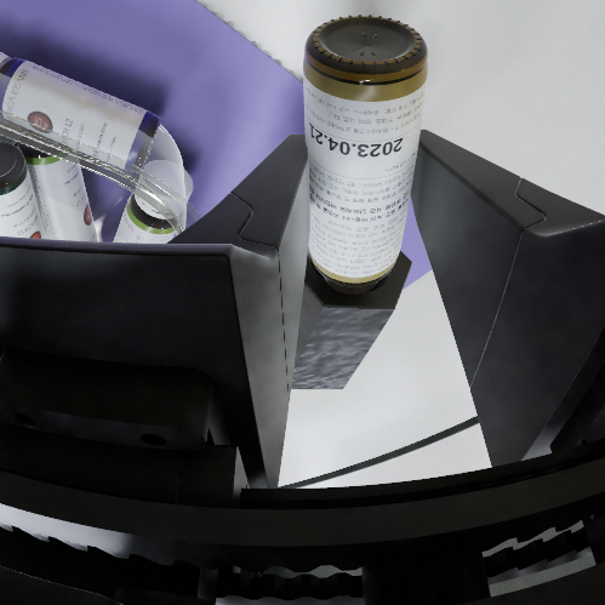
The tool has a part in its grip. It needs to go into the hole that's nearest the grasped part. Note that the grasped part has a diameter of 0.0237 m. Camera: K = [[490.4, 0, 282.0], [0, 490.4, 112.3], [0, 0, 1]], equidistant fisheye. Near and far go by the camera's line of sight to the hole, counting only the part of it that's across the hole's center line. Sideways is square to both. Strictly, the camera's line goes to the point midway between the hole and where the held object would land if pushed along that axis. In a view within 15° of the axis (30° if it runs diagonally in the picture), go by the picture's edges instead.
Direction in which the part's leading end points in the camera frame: [0.05, 0.81, 0.58]
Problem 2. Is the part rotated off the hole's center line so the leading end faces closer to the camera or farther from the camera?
Farther
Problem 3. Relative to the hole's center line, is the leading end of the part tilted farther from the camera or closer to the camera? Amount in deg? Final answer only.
10.4 degrees farther
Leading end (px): [352, 270]
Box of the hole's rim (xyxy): [308, 228, 390, 292]
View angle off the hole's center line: 46.1 degrees
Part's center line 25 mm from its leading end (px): [357, 208]
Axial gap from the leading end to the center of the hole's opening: 5.0 mm
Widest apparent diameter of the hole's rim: 86 px
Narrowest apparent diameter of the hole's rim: 60 px
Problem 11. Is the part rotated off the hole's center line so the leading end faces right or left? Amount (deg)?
11.7 degrees right
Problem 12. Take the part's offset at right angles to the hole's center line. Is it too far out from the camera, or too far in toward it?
Too far in toward the camera, 9.1 mm.
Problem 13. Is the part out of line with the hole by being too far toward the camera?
Yes
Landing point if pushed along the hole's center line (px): [346, 281]
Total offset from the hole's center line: 9.3 mm
